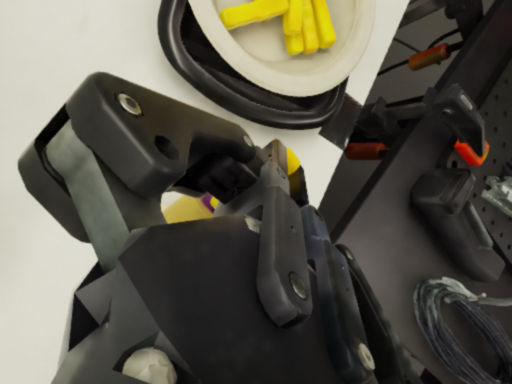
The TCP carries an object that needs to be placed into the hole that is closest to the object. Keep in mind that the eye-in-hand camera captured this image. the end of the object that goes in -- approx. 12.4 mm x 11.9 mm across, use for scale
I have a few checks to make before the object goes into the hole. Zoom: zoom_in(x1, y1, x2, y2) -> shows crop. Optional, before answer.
zoom_in(140, 170, 240, 270)
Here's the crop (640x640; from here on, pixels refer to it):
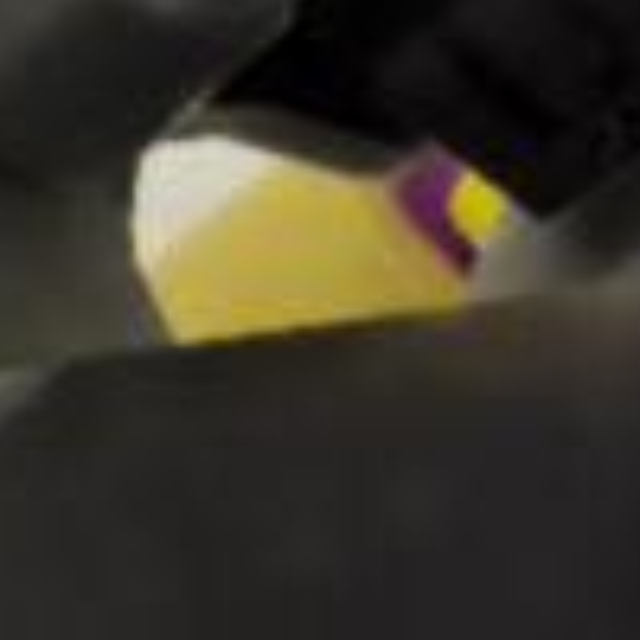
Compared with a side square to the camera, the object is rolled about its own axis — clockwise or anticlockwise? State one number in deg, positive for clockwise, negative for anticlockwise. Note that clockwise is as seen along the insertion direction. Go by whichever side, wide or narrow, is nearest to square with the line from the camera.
-16
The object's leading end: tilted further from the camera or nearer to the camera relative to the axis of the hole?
further
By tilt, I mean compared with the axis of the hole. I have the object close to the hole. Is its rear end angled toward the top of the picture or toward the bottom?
Bottom
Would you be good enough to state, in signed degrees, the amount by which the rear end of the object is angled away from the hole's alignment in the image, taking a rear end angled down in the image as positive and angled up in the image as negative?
+4°
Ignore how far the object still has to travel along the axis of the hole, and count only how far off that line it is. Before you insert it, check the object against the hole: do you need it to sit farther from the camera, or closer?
Farther
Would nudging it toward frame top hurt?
No
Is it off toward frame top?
No
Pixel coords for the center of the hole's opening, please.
[461, 218]
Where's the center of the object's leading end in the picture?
[495, 226]
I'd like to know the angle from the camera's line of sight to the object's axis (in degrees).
53°
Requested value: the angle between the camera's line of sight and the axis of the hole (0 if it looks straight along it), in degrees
64°
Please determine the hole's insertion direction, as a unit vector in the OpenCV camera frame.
[-0.77, 0.56, 0.31]
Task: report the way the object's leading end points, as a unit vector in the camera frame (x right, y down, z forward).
[-0.75, 0.44, 0.50]
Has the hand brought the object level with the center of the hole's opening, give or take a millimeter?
no
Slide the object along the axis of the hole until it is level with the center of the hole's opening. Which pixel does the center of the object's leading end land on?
[455, 256]
